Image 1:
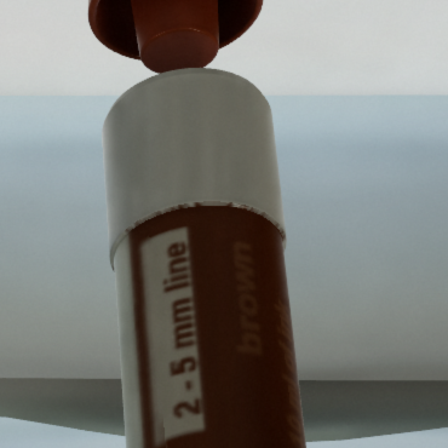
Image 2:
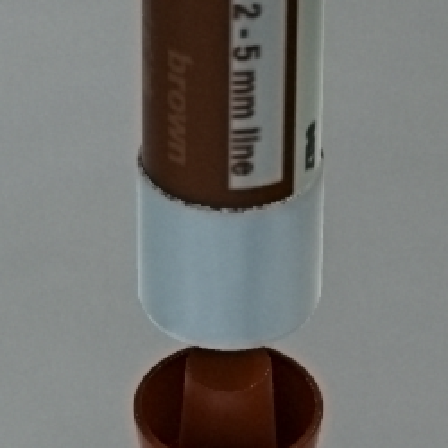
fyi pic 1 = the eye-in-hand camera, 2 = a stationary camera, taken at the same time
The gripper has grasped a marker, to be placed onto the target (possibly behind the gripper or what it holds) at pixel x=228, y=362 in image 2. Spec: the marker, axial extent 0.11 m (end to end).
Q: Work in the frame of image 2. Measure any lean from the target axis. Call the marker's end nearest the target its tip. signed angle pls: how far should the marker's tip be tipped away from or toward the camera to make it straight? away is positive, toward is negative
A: +5°
